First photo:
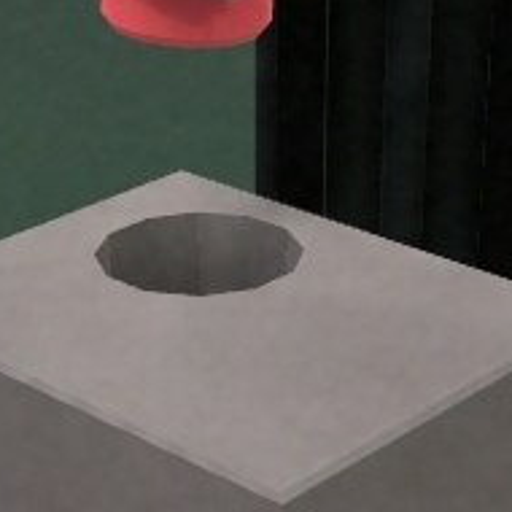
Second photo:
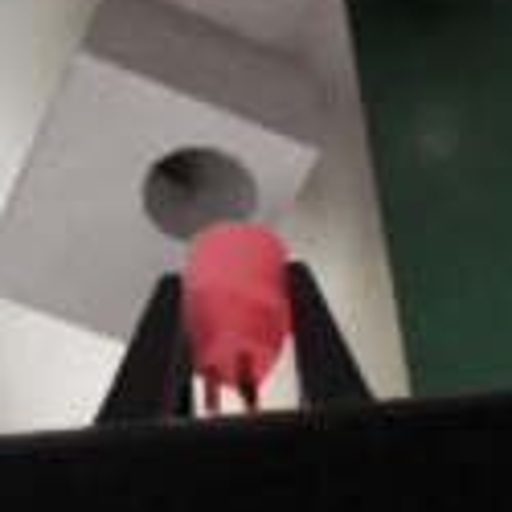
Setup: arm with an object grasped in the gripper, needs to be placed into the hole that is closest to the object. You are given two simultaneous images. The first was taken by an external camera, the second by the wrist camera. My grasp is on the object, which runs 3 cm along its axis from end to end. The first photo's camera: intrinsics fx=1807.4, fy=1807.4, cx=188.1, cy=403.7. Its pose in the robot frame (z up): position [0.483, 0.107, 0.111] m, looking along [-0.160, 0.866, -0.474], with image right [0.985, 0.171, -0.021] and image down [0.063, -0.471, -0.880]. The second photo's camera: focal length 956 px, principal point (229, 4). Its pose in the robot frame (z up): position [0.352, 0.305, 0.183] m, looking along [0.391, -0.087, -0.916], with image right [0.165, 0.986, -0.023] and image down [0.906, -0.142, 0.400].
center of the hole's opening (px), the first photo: (199, 251)
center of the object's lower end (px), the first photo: (185, 24)
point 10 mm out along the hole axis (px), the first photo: (197, 162)
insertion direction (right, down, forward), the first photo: [0.02, 0.88, 0.47]
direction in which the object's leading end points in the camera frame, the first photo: [-0.05, 0.88, 0.47]
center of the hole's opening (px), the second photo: (199, 196)
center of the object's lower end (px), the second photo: (235, 258)
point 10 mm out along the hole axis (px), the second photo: (196, 230)
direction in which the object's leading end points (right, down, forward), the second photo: [-0.01, -0.46, 0.89]
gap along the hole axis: 22.1 mm
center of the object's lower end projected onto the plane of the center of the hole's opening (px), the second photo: (237, 181)
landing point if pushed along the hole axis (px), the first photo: (190, 223)
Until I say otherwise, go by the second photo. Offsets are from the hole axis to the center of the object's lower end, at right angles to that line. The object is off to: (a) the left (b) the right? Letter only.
b
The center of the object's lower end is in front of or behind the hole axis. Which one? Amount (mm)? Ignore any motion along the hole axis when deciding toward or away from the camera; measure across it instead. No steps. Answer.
in front, 3.8 mm
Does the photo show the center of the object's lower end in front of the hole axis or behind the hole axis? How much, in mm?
in front, 3.8 mm
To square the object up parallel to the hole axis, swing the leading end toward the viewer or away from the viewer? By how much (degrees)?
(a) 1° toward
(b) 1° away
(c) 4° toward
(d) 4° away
d
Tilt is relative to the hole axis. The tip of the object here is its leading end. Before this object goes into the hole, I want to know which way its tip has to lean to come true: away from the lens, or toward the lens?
Away from the lens
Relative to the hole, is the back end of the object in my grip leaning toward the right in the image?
Yes
